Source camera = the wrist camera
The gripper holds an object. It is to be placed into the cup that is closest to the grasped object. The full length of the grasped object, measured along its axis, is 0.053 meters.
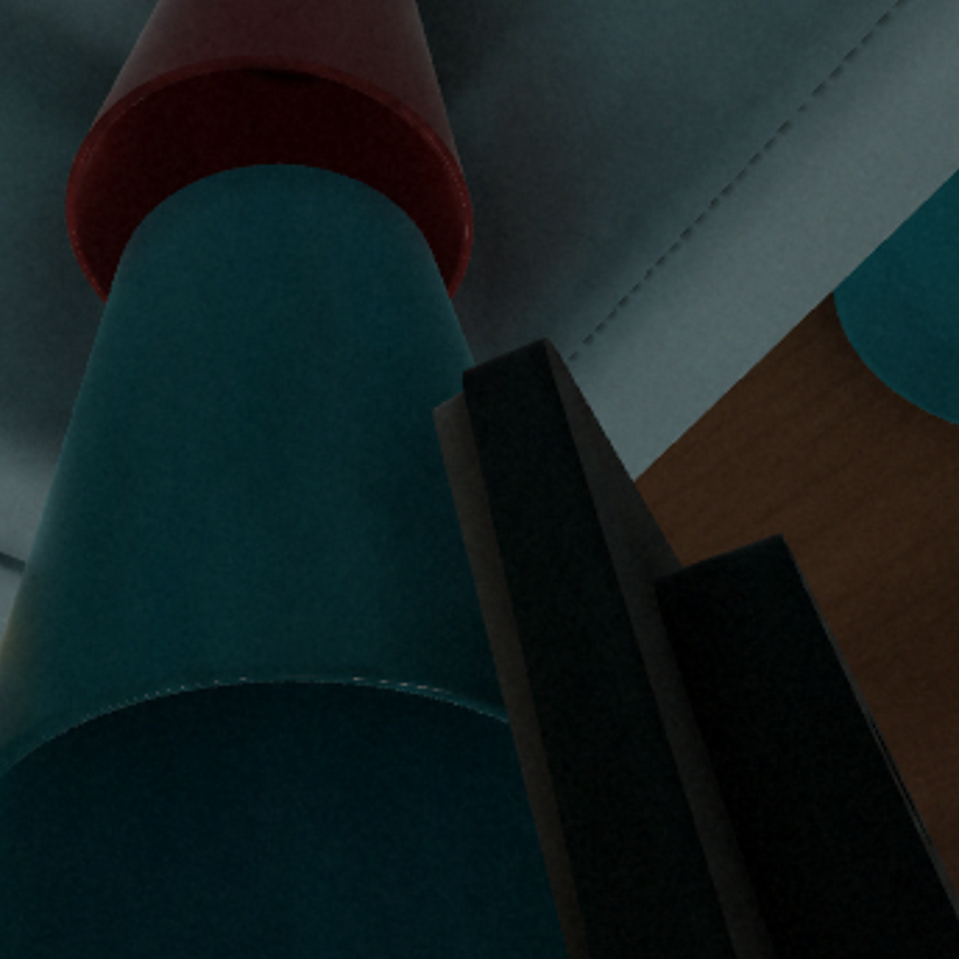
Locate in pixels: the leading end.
(276, 297)
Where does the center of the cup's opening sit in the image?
(265, 232)
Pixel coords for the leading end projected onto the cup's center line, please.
(258, 294)
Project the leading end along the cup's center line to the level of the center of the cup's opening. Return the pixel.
(282, 235)
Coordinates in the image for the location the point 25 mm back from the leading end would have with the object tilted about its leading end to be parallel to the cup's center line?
(255, 516)
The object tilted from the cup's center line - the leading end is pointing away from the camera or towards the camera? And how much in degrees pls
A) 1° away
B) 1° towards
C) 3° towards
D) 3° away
D
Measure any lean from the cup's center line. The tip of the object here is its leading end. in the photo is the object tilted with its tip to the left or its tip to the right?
left
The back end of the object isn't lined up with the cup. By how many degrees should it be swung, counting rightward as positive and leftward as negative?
-5°
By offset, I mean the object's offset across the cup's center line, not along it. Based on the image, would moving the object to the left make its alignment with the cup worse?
No
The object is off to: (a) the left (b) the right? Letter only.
b
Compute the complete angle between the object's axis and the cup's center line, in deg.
6
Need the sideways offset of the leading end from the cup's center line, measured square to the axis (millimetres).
2
